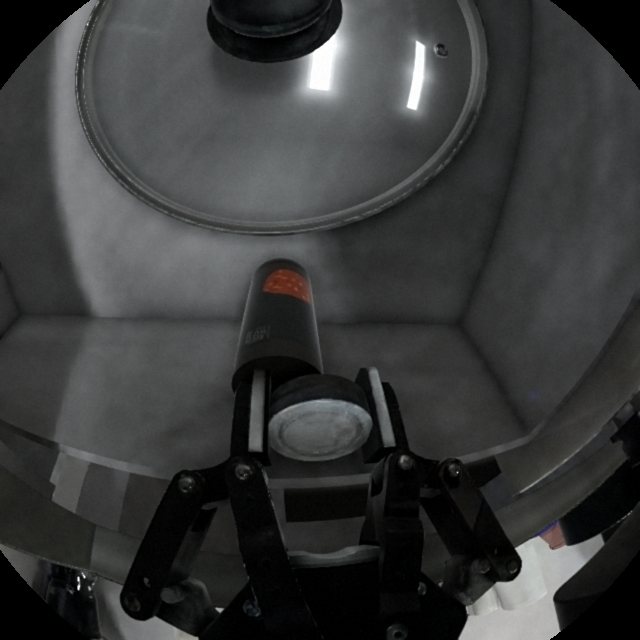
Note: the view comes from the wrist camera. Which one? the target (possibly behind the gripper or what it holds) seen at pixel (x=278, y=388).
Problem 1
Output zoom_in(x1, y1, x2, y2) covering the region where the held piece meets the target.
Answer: zoom_in(140, 230, 410, 500)
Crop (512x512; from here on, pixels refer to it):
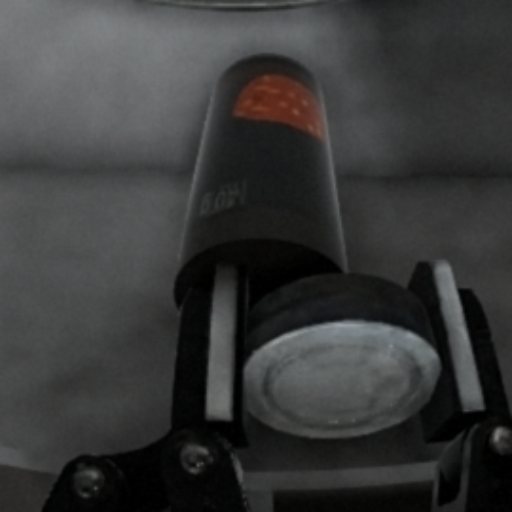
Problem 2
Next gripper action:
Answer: Swing the held piece's rear end 5° away from the camera, pivoting on its leading end. Move the held piece 15.6 mm left and 0.8 mm toward the camera. Then guide it straight on.
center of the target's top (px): [261, 301]
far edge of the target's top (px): [268, 349]
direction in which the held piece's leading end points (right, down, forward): [-0.09, -0.53, 0.84]
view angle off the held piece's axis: 51°
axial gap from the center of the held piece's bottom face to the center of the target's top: 11.1 mm
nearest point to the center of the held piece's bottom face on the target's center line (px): [261, 342]
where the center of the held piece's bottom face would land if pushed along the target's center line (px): [331, 300]
